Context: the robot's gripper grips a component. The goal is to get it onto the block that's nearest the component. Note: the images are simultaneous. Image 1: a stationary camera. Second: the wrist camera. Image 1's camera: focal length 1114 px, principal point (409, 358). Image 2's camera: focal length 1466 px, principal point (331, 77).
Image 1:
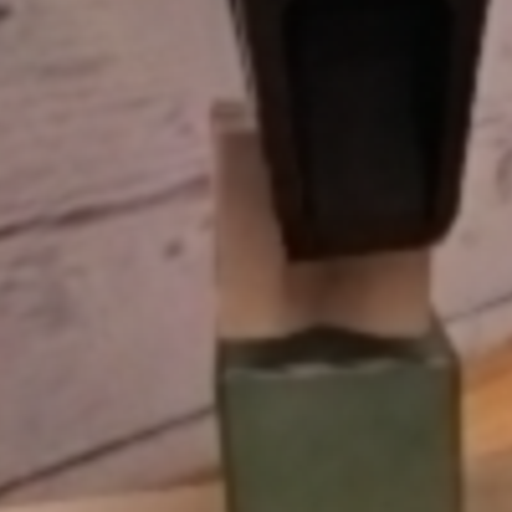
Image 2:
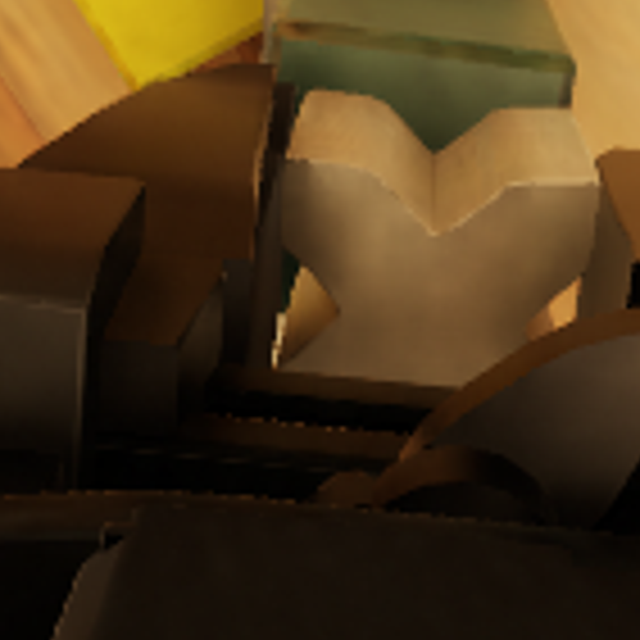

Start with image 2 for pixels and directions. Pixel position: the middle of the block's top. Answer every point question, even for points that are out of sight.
(403, 191)
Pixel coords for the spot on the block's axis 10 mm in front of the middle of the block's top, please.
(403, 230)
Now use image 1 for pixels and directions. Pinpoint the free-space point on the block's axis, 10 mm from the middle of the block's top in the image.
(325, 250)
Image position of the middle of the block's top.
(330, 324)
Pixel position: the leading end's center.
(315, 308)
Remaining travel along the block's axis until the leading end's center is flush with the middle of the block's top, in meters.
0.0032 m
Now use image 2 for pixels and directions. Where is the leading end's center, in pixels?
(426, 225)
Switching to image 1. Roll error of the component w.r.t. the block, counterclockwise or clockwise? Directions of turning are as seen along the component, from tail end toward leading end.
counterclockwise
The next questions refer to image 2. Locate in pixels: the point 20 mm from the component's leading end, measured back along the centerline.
(427, 302)
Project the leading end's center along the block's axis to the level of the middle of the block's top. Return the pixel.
(426, 213)
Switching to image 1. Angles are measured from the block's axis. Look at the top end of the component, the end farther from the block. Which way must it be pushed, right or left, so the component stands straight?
Left
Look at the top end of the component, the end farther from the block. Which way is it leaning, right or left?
Right
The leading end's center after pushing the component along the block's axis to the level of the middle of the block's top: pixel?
(316, 332)
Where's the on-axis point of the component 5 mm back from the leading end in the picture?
(315, 270)
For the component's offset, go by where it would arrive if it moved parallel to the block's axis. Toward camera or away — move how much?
2.5 mm away from the camera.
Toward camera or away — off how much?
2.5 mm toward the camera.
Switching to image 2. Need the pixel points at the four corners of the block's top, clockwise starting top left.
(269, 19), (581, 59), (531, 353), (236, 314)
